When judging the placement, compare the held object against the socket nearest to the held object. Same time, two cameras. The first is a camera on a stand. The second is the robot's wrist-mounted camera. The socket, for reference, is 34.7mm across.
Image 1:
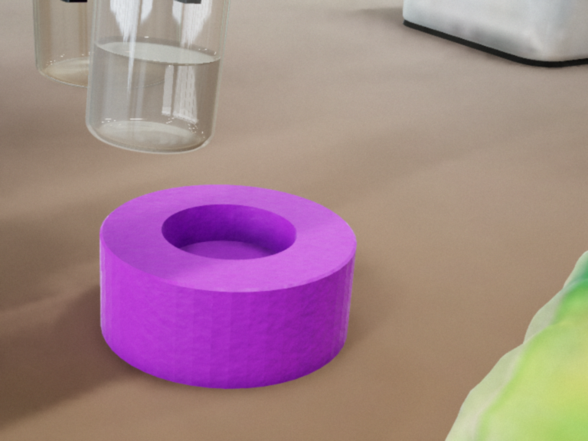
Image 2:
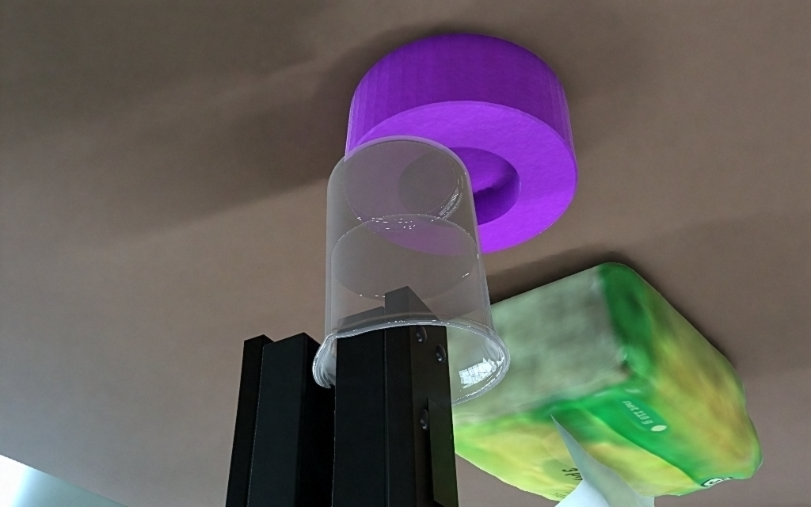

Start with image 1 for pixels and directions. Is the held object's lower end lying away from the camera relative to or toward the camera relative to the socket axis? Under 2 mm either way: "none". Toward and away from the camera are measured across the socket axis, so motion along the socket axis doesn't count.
away
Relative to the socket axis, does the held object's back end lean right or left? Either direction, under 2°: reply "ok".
right
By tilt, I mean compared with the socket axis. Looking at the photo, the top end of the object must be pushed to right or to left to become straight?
left
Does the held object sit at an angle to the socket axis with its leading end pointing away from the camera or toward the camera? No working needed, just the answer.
toward
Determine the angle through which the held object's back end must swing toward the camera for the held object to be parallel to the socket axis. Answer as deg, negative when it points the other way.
3
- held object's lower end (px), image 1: (149, 138)
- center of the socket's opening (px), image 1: (229, 230)
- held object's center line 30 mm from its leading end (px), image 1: (160, 25)
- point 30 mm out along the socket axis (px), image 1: (234, 118)
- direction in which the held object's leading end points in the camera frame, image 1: [-0.14, 0.93, 0.34]
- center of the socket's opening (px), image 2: (458, 190)
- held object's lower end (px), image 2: (398, 180)
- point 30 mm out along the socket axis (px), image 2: (460, 280)
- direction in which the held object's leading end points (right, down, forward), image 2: [-0.06, -0.80, 0.60]
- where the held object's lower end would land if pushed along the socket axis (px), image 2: (401, 128)
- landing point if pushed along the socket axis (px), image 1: (149, 199)
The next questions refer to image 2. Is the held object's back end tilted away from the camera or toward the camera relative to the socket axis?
toward
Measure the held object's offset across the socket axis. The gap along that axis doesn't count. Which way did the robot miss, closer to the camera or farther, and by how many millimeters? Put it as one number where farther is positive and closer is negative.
-24 mm
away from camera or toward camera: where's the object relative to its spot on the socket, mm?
toward camera, 24 mm
